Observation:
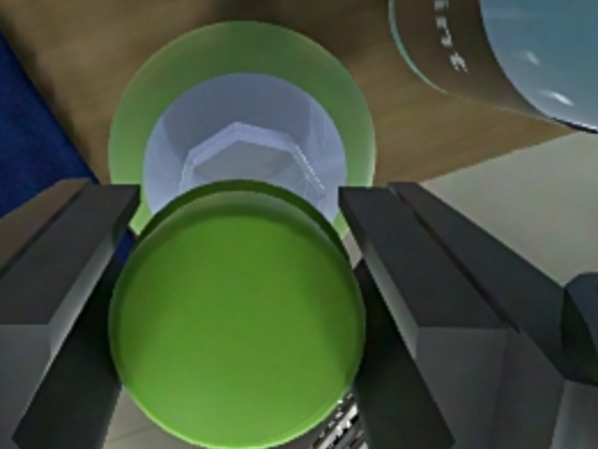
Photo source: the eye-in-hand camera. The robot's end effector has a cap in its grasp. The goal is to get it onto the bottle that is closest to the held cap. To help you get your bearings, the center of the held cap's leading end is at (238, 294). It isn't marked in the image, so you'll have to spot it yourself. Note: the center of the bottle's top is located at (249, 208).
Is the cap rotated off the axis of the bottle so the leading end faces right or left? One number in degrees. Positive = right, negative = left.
1
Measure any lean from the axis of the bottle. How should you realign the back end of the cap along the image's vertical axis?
Tilt it down
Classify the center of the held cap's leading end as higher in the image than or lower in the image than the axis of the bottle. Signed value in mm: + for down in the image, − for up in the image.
7
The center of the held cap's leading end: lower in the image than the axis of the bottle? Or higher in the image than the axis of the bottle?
Lower
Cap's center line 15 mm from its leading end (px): (237, 319)
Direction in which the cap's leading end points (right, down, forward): [-0.03, -0.29, 0.96]
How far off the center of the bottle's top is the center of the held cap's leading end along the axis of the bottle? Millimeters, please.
Unclear from nearly end-on: probably 14 to 28 mm. A look from the side would help.
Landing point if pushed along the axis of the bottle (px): (236, 249)
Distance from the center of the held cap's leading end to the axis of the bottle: 8 mm
